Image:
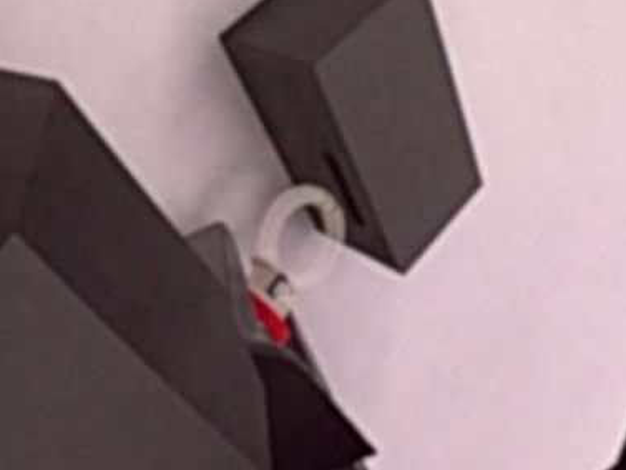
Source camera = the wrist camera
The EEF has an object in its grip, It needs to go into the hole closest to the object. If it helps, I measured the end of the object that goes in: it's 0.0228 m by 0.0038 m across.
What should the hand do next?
Tilt the object's tail end 5° left, pivoting on its leading end. Twist it 8° clockwise, as seen from its tail end. Shift the object 0.9 cm closer to the camera. Then guide it straight in.
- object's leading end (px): (332, 201)
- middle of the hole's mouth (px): (344, 190)
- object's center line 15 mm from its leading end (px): (292, 251)
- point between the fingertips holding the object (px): (231, 273)
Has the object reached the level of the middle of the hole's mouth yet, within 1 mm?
yes
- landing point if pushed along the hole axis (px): (333, 199)
